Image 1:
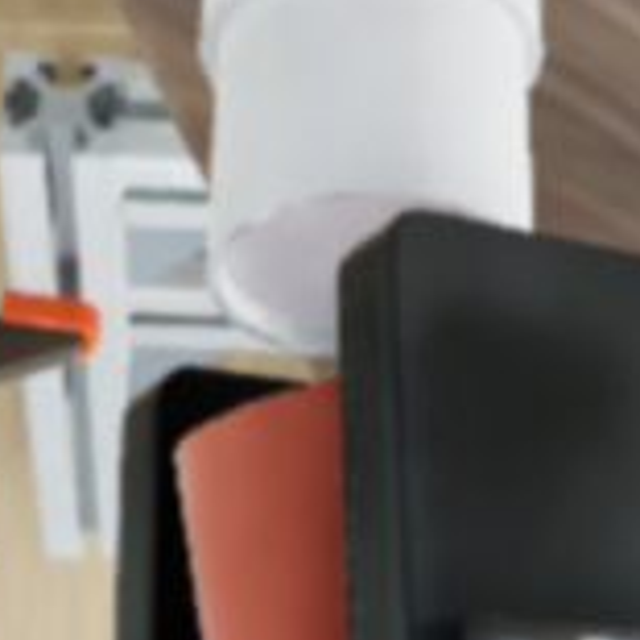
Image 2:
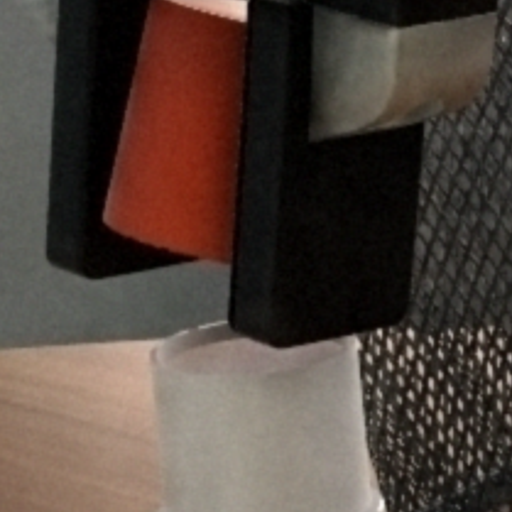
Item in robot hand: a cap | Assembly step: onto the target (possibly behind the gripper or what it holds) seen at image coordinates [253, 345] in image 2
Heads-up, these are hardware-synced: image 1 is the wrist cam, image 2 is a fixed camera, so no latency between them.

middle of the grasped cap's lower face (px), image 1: [379, 414]
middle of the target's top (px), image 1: [371, 282]
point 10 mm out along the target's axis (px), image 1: [371, 414]
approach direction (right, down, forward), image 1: [-0.01, -0.76, 0.65]
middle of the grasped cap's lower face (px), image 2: [220, 245]
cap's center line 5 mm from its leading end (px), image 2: [229, 201]
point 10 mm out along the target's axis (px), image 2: [245, 258]
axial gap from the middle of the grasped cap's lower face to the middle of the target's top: 11.4 mm
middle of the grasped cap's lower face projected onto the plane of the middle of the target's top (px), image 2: [229, 344]
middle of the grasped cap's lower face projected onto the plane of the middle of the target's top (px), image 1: [378, 260]
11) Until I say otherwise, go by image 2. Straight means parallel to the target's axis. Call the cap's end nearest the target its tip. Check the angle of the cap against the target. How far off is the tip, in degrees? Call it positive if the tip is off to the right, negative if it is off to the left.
-17°
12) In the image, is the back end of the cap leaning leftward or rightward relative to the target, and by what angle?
Rightward, 17°
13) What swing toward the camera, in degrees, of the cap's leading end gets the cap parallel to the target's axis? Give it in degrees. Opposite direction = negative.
-6
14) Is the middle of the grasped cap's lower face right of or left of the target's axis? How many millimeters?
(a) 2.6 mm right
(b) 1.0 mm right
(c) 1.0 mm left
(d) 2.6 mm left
d
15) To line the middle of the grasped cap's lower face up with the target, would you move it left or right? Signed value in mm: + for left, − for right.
-2.6
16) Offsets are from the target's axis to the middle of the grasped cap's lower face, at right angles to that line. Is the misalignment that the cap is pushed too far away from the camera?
Yes
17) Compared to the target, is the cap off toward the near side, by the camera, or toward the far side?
Toward the far side, 1.4 mm.
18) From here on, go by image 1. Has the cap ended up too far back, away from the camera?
No
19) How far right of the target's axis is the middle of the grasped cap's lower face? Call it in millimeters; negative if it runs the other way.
0.5
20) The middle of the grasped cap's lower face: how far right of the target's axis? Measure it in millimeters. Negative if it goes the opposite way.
0.5
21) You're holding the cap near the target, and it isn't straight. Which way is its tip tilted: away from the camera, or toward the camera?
toward
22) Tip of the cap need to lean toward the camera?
No
